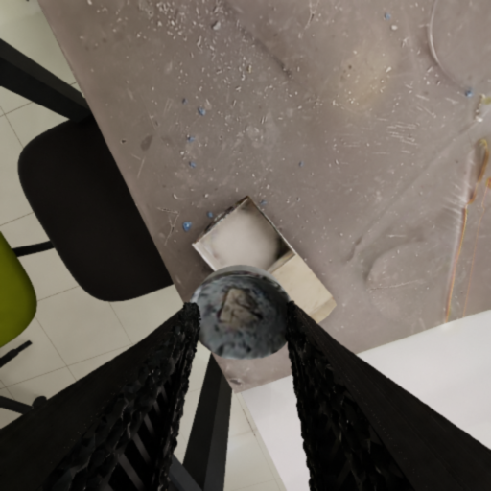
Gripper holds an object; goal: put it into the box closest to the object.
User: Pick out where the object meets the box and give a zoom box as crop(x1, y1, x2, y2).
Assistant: crop(80, 140, 350, 410)
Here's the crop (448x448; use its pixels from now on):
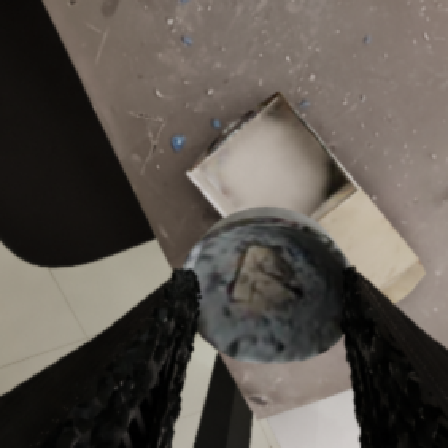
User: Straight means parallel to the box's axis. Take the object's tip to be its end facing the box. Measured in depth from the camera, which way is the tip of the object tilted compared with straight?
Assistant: Toward the camera
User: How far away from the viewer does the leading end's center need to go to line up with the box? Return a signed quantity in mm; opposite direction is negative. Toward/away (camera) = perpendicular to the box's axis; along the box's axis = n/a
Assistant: -23
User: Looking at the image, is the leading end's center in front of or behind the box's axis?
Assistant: Behind
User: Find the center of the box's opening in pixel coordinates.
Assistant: [273, 182]
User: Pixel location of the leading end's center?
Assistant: [268, 273]
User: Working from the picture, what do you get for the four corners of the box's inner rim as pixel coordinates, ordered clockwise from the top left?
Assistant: [187, 173], [280, 93], [358, 191], [267, 261]
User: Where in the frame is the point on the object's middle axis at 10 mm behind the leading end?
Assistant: [267, 292]
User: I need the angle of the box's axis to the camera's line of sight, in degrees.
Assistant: 13
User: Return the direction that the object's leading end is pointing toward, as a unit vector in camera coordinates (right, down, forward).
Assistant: [0.01, -0.27, 0.96]
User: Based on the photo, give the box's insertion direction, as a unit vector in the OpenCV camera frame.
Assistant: [0.02, -0.20, 0.98]
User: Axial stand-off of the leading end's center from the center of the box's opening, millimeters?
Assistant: Hard to tell when looking along the axis: about 30 to 44 mm. A side view would settle it.
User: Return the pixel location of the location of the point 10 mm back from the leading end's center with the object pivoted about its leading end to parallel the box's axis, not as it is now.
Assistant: [267, 289]
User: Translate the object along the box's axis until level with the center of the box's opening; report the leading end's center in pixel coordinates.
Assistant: [271, 234]
